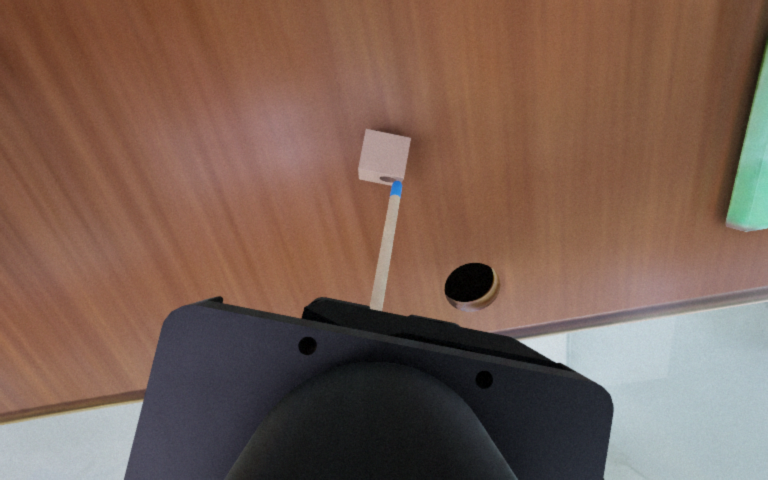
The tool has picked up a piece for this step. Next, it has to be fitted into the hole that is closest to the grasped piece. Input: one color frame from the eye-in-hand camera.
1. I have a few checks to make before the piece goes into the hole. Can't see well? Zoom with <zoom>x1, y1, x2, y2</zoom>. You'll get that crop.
<zoom>350, 140, 450, 240</zoom>
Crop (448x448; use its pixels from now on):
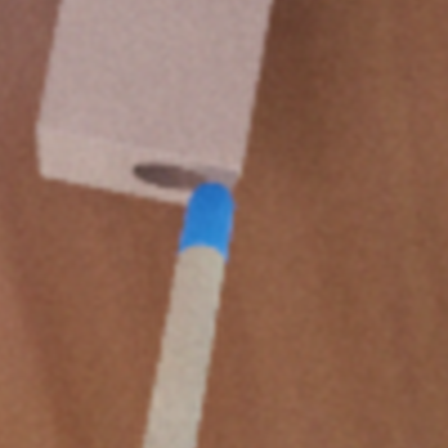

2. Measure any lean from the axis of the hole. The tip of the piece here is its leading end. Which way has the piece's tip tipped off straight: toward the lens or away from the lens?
Away from the lens, by 24°.

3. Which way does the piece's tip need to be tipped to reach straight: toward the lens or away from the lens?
Toward the lens, by 24°.

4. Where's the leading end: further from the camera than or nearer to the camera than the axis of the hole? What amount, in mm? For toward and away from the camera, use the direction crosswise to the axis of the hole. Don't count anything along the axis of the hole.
Hard to tell from this view: somewhere between 5 mm nearer and 6 mm further. I'd look again from closer, or from another side.
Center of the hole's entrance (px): [170, 177]
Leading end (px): [213, 193]
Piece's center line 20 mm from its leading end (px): [197, 286]
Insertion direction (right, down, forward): [0.18, -0.98, 0.10]
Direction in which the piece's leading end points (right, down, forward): [0.15, -0.85, 0.50]
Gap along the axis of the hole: 1 mm
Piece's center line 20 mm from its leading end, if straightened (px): [192, 307]
